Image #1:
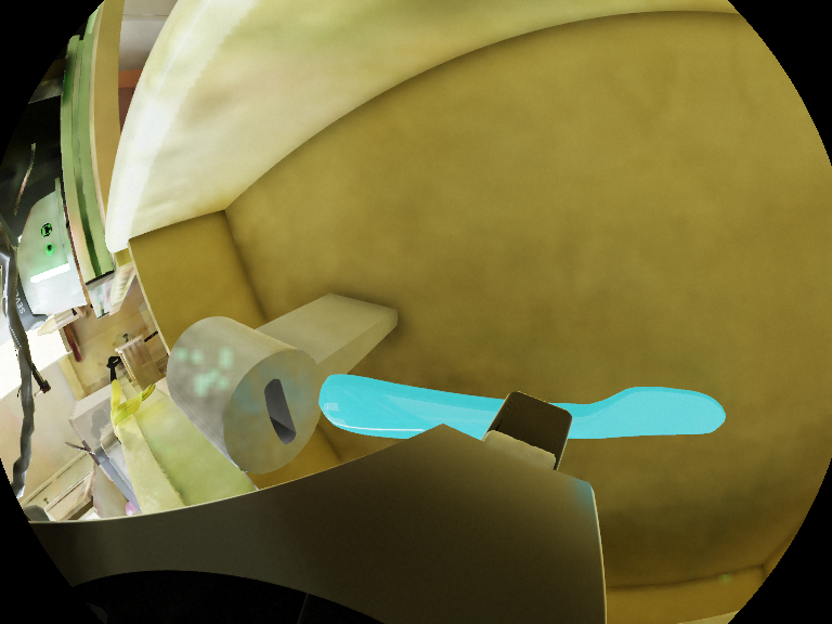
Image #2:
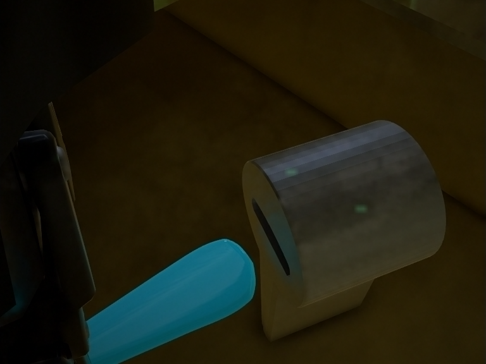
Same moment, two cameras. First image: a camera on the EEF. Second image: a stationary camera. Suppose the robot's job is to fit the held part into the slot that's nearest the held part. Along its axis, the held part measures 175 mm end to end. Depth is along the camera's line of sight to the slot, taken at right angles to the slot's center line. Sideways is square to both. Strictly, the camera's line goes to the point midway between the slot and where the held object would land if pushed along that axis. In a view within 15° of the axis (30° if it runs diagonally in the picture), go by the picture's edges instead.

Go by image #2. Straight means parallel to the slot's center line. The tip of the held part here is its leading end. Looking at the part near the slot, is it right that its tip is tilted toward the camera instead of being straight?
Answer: Yes
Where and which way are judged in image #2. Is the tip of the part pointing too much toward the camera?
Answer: Yes
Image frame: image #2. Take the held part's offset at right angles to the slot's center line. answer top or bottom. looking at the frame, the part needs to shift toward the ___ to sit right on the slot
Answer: top
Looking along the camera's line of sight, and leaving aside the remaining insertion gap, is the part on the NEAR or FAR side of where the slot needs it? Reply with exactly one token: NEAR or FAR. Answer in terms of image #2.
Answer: FAR
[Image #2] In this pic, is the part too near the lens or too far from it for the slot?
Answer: Too far
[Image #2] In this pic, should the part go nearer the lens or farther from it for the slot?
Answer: Nearer
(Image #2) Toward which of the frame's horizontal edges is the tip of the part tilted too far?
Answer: Toward the top edge
